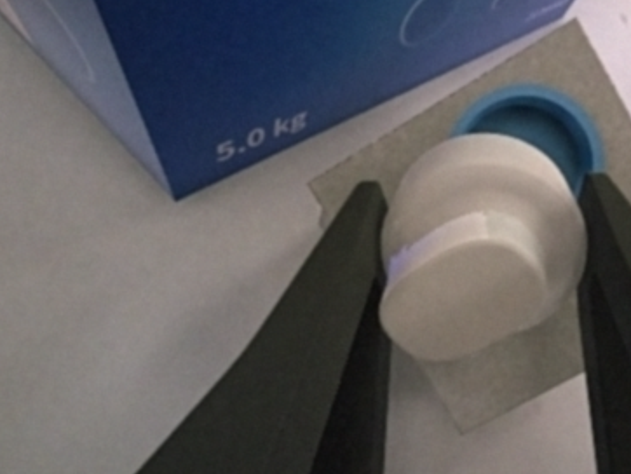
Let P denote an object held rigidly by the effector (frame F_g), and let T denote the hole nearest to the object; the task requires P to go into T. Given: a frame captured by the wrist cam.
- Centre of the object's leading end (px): (482, 220)
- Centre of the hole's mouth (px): (523, 166)
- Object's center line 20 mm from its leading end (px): (483, 280)
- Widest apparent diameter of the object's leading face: 179 px
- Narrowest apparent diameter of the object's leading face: 160 px
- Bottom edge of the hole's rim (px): (522, 234)
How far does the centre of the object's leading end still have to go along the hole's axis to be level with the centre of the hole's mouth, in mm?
Can't tell exactly from nearly end-on: roughly 30 to 42 mm. A look from the side would help.
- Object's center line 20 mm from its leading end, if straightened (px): (483, 234)
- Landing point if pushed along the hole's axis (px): (480, 208)
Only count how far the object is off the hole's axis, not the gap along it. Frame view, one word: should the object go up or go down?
up
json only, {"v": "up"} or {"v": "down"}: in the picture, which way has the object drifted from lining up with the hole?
{"v": "down"}
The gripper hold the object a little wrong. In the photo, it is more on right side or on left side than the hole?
Left side
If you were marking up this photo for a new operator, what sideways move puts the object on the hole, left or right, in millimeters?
Right, 10.9 mm
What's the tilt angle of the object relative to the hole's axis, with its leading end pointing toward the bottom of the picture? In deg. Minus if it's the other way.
-21
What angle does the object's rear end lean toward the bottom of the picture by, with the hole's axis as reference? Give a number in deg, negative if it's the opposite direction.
21
